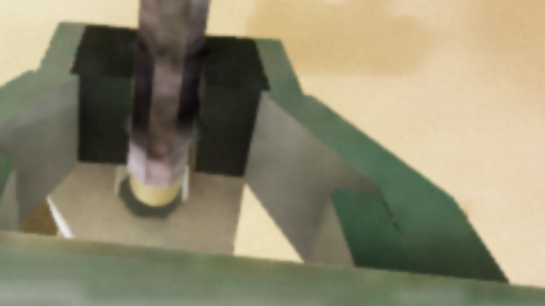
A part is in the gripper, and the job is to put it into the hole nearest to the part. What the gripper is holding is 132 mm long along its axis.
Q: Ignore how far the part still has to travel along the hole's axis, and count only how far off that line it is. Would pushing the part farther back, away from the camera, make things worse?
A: No
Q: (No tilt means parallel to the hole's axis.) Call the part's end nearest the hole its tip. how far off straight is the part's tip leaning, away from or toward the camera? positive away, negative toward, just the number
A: -20°
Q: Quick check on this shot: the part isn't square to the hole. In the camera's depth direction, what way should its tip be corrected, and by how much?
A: Away from the camera, 20°
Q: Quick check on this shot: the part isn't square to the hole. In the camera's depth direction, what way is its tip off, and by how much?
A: Toward the camera, 20°
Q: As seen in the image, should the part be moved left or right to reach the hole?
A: Left
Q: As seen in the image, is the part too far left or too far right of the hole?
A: Too far right
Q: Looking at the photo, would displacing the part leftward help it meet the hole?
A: Yes
